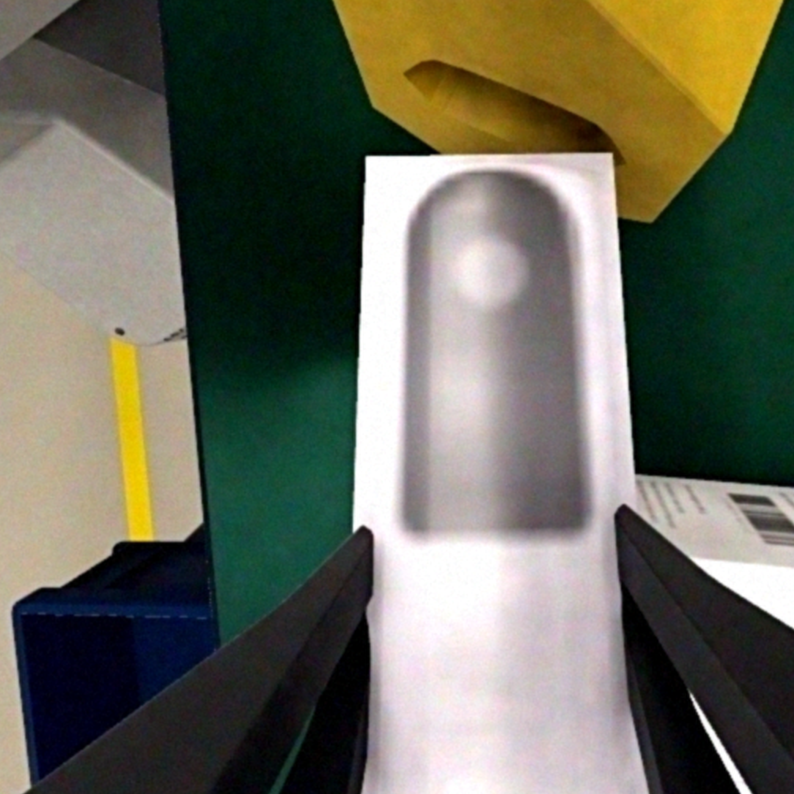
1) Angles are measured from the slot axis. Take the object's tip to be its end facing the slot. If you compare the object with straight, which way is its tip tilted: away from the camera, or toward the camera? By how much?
Away from the camera, 6 degrees

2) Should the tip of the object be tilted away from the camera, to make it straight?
No

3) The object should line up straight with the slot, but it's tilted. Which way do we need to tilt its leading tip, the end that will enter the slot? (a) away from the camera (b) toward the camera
b

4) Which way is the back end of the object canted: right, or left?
It's canted right.

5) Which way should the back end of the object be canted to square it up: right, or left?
It should be canted left.

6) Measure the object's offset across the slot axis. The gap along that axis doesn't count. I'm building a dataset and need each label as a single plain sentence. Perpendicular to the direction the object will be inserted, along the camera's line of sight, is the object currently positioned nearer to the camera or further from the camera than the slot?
It is positioned nearer to the camera.

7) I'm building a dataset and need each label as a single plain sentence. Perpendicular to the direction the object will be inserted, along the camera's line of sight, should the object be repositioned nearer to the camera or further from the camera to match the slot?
It should be repositioned further from the camera.

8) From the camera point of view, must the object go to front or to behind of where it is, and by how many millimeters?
To behind, 4 mm

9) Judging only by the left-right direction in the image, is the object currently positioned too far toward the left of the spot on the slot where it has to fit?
Yes

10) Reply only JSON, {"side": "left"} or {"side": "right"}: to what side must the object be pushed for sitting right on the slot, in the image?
{"side": "right"}
